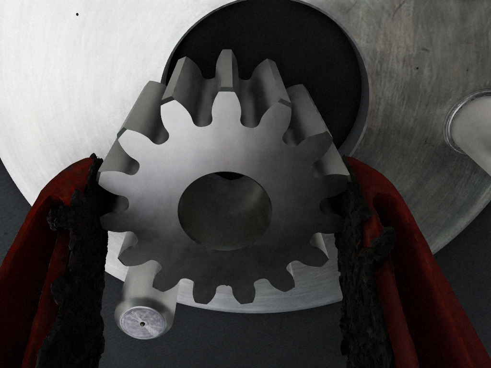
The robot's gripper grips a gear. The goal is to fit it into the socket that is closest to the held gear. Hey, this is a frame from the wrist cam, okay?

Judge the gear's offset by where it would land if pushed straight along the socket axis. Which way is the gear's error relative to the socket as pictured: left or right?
Left
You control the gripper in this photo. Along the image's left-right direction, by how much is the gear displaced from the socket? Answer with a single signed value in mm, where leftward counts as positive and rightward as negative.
+9.7 mm
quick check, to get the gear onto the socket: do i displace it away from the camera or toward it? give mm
toward the camera, 2.7 mm
